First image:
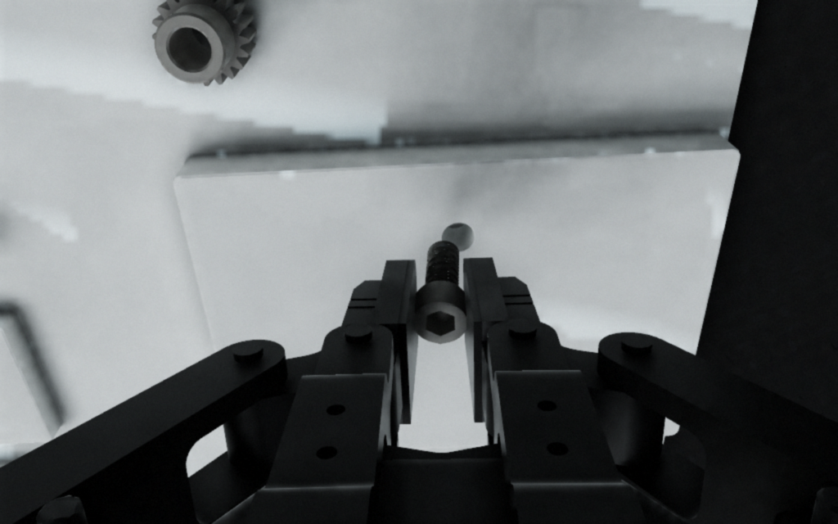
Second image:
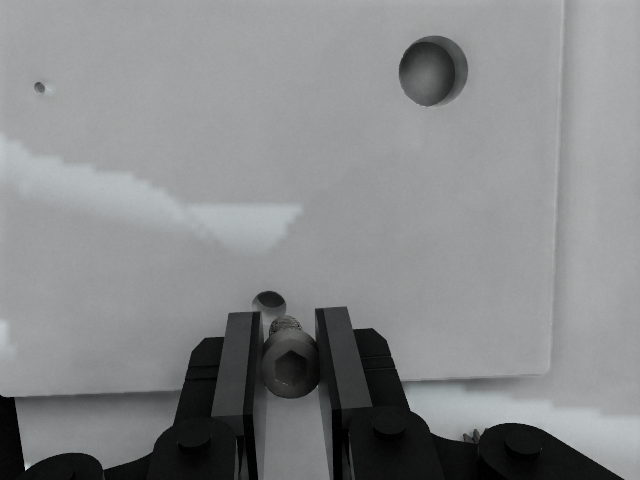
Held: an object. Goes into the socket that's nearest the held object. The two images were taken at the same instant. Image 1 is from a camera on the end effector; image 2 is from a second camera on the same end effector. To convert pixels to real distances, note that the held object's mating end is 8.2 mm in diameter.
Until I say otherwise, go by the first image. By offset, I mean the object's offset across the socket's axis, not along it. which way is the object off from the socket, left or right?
left

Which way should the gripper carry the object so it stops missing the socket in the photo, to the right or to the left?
It should carry it to the right.

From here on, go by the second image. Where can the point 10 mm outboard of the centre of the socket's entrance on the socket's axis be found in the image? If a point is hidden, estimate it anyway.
x=265, y=320

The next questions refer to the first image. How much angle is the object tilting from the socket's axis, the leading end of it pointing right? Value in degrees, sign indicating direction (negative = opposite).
5.8

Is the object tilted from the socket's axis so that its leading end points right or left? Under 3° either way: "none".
Right

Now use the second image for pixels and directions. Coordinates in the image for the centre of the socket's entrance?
x=268, y=307

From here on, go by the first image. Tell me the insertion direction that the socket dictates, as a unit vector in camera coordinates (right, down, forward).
[-0.03, -0.52, 0.86]

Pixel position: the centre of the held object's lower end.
x=443, y=252

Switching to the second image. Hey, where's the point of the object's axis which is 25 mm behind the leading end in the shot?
x=291, y=364

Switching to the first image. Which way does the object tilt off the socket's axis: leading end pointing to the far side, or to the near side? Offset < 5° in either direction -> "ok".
ok

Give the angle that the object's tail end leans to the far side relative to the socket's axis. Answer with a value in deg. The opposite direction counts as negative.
3.9

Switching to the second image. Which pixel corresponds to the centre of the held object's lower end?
x=285, y=331

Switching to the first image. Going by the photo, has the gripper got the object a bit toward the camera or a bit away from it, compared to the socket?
A bit toward the camera, 3.0 mm.

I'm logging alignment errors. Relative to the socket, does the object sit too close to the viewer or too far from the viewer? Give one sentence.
It sits too close to the viewer.

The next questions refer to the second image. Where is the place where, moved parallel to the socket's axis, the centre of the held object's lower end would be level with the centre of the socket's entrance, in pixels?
x=287, y=315

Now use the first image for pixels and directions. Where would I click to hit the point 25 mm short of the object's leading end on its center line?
x=440, y=314

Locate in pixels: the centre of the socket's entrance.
x=458, y=237

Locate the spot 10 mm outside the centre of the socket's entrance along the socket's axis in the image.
x=461, y=255

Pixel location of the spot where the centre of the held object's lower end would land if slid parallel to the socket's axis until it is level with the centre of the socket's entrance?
x=440, y=230
